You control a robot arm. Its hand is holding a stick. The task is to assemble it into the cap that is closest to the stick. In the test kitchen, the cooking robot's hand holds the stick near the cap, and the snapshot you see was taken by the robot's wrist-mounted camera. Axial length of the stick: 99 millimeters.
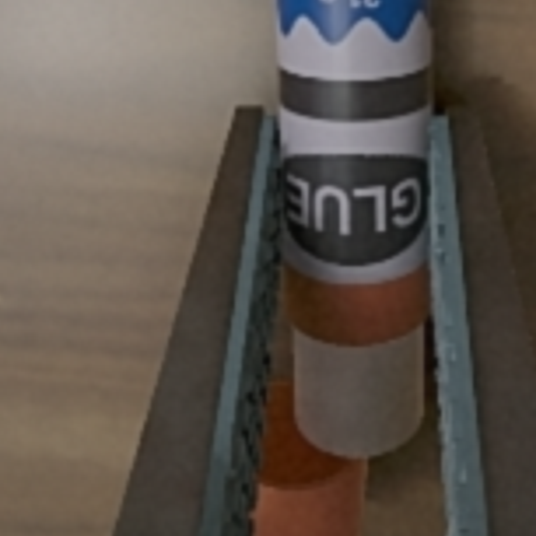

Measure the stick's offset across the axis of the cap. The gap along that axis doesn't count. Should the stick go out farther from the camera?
No
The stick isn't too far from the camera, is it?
Yes, it is.
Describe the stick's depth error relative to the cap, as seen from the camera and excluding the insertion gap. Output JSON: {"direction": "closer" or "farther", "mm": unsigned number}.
{"direction": "farther", "mm": 2}
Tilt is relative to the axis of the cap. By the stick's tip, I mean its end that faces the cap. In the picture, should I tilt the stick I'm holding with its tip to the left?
Yes
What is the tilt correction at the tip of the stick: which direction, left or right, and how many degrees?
Left, 5°
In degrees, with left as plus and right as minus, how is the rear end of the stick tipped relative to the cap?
+5°
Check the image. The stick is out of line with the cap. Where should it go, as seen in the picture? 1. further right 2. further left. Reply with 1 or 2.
2
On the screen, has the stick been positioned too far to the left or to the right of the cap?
It has been positioned too far to the right.
